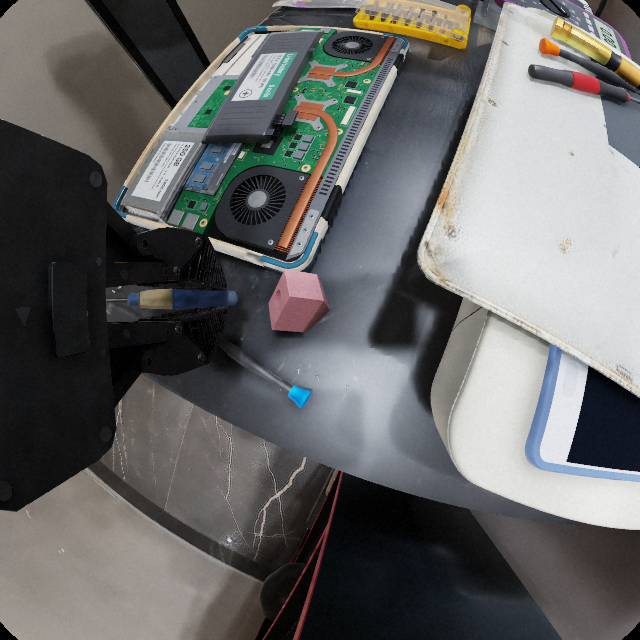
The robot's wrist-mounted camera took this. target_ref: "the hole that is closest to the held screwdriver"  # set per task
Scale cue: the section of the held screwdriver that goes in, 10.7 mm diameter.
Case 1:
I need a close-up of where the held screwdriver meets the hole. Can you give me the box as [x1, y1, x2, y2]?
[160, 220, 300, 360]
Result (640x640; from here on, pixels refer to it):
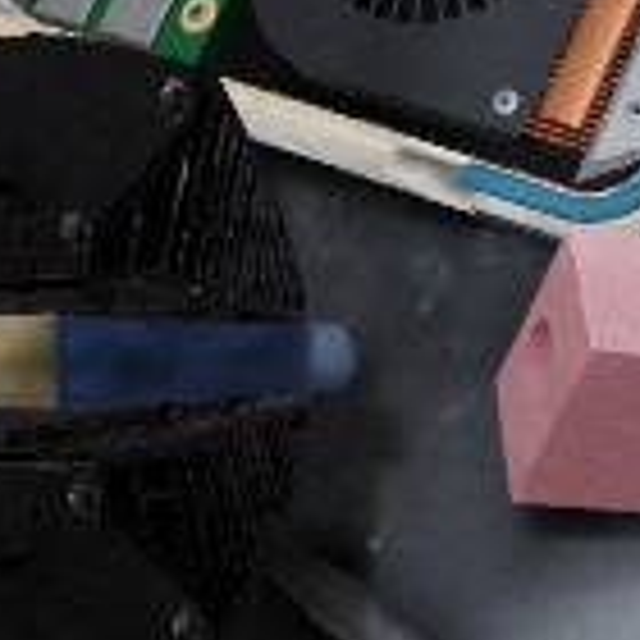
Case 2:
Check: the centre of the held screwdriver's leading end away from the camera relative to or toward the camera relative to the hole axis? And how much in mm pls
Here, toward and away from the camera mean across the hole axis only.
8 mm away
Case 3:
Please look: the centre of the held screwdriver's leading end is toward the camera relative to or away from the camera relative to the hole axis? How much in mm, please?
8 mm away
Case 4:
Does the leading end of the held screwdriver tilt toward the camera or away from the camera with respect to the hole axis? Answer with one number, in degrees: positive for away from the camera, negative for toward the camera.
3
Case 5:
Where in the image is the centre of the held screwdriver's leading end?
[353, 357]
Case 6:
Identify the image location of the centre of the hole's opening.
[537, 362]
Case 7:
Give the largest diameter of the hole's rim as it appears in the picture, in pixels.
87
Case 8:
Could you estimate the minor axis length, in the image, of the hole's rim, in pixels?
27
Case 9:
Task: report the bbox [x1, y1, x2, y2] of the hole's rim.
[523, 319, 552, 406]
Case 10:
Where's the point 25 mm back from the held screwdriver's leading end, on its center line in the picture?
[187, 359]
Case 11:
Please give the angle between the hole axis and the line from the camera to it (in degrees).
72
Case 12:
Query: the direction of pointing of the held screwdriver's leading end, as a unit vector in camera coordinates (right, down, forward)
[0.87, -0.03, 0.49]
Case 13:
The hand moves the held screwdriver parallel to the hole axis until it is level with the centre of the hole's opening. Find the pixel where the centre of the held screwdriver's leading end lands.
[518, 376]
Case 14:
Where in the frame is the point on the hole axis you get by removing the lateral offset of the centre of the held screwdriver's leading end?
[366, 343]
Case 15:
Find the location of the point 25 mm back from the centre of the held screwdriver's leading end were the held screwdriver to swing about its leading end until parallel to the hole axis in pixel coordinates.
[187, 339]
